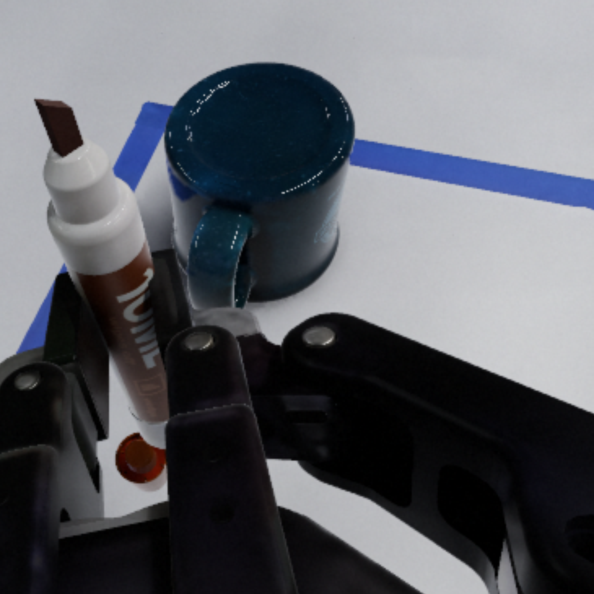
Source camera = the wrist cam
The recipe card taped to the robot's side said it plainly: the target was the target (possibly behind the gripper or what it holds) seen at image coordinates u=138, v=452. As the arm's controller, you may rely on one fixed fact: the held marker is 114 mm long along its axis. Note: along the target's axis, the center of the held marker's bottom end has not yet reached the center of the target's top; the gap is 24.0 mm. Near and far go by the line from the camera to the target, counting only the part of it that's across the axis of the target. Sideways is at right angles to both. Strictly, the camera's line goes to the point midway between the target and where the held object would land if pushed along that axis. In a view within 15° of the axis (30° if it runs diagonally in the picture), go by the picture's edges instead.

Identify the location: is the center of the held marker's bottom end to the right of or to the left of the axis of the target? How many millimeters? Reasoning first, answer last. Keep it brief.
Leading end at [167, 422], target at [138, 452]
Gap along the axis ≈ 24.0 mm
Pushed straight on, it lands at [175, 445]
Its miss has a component of 36.1 px right
Scale that way ≈ 2.89 px/mm
Offset = 36.1 / 2.89 = 12.5 mm
=> Right, 12.5 mm
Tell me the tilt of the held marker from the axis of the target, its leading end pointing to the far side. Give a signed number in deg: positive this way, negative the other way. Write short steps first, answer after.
Leading end at [167, 422]
50 mm back along its center line: [134, 330]
If it were straight, that would be at [142, 351]
The difference has a component of 23.9 px to the far side
At about 3.66 px/mm, that's 23.9 / 3.66 = 6.5 mm
Its tail end leans asin(6.5 / 50) = 7° that way, so its leading end points to the near side
=> -7
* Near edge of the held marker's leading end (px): [178, 446]
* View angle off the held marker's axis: 28°
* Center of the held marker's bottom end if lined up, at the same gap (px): [126, 430]
